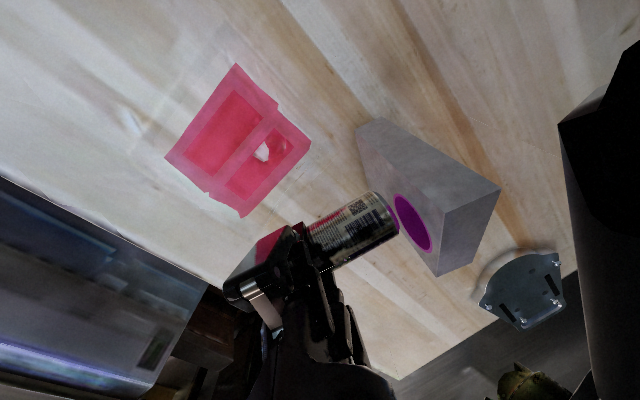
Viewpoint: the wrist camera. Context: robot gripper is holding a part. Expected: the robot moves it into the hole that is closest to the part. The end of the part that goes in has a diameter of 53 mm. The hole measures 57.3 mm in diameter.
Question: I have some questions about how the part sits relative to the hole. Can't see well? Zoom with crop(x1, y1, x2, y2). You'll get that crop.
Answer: crop(260, 100, 490, 330)
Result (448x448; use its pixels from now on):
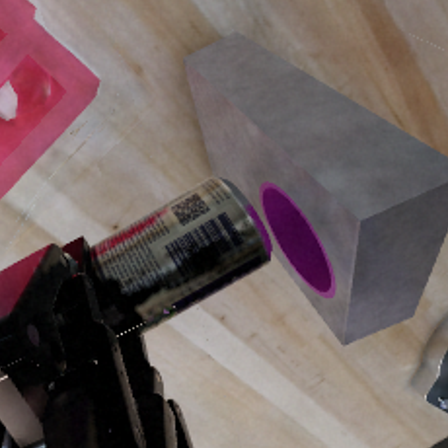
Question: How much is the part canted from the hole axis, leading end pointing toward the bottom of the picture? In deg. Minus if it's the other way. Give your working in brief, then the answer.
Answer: Leading end at (246, 215)
50 mm back along its center line: (163, 262)
If it were straight, that would be at (159, 254)
The difference has a component of 8.5 px toward the bottom of the picture
At about 1.92 px/mm, that's 8.5 / 1.92 = 4.4 mm
Its rear end leans asin(4.4 / 50) = 5° that way, so its leading end points toward the top of the picture
Answer: -5
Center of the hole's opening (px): (293, 238)
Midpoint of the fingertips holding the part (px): (97, 282)
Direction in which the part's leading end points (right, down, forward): [0.86, -0.50, -0.05]
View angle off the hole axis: 73 degrees
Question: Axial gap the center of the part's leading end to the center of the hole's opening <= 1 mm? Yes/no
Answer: No
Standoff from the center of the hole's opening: 15.1 mm
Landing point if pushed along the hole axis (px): (273, 202)
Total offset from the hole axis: 20.3 mm
